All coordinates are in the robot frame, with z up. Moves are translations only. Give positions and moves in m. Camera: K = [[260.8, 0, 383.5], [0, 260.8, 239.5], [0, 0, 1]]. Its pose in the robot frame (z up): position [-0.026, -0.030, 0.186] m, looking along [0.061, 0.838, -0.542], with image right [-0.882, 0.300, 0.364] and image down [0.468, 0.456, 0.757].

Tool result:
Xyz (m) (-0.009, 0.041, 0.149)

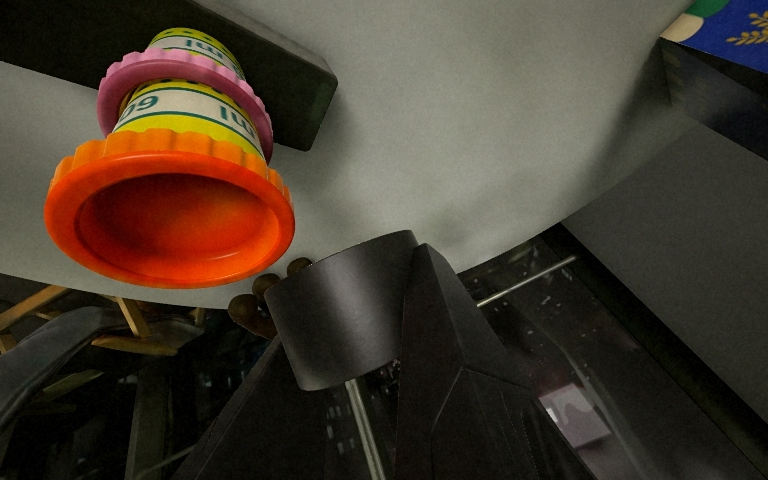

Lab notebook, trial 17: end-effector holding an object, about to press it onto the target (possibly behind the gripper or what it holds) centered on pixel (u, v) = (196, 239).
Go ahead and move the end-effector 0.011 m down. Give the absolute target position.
(-0.009, 0.041, 0.138)
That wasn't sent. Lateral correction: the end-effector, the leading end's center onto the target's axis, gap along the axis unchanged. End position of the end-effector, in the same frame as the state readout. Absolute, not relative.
(0.019, 0.018, 0.149)
